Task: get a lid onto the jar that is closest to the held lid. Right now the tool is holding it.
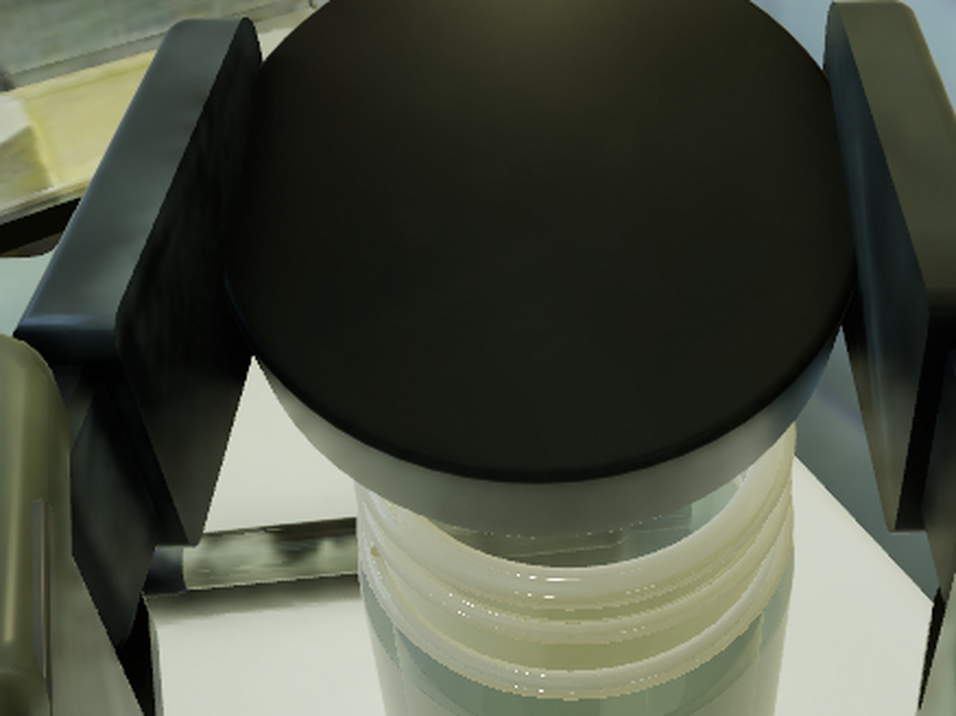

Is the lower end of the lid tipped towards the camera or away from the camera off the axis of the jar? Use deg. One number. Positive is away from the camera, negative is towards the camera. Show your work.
If it were straight, the lid would be seen about 50° from end-on
It's seen about 30° from end-on
Its tail end leans 50 - 30 = 20° towards the camera, so its lower end points away from the camera
Answer: 20

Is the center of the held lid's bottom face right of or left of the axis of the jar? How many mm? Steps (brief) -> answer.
Lower end at [542, 252], jar at [571, 406]
Gap along the axis ≈ 22.1 mm
Pushed straight on, it lands at [552, 426]
Its miss has a component of 20.4 px left
Scale that way ≈ 10.19 px/mm
Offset = 20.4 / 10.19 = 2.0 mm
Answer: 2.0 mm left

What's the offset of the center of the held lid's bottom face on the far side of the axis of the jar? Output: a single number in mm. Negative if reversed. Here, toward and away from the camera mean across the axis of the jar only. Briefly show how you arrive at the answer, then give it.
Lower end at [542, 252], jar at [571, 406]
Gap along the axis ≈ 22.1 mm
Pushed straight on, it lands at [552, 426]
Its miss has a component of 19.5 px towards the camera
Scale that way ≈ 7.59 px/mm
Offset = 19.5 / 7.59 = 2.6 mm
Answer: -2.6

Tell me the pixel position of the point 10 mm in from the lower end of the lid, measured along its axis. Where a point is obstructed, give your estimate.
[538, 189]

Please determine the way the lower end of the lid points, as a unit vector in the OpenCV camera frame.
[0.01, 0.54, 0.84]
